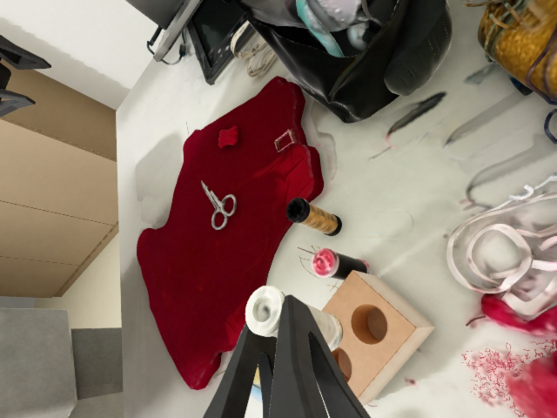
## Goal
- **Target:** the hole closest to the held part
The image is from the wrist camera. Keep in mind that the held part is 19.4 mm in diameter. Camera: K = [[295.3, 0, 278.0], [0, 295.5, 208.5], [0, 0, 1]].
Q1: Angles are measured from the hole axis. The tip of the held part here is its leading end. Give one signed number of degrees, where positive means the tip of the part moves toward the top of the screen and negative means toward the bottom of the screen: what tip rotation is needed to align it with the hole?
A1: 11

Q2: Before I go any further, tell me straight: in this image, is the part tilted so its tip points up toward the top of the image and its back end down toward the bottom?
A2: No

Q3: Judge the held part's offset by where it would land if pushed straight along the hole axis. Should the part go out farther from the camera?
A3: No

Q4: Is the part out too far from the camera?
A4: Yes

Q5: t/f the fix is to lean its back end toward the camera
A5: false

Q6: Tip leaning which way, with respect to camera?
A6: Away from the camera.

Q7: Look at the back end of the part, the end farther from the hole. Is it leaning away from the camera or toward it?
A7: Toward it

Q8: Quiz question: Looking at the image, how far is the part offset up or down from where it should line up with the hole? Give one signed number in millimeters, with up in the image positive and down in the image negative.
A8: -3 mm

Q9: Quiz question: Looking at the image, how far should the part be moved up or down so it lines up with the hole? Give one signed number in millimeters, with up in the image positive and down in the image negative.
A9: +3 mm
